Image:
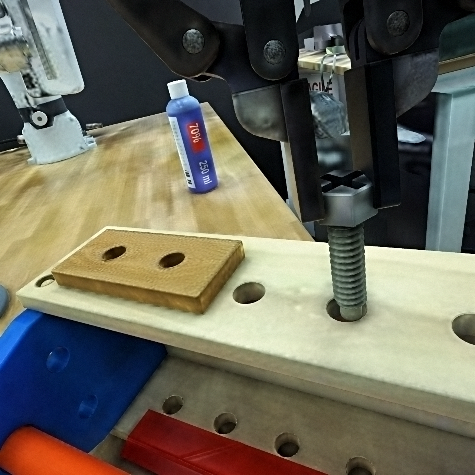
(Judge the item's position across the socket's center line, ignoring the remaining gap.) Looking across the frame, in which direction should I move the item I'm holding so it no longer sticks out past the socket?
To the left.
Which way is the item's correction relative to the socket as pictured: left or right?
Left
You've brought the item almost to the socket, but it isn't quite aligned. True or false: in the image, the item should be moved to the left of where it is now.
True
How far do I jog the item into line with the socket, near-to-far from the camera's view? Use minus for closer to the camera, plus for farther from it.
+3.7 mm
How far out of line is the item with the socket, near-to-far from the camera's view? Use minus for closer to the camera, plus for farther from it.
-3.7 mm
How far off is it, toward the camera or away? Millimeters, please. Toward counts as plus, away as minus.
+3.7 mm
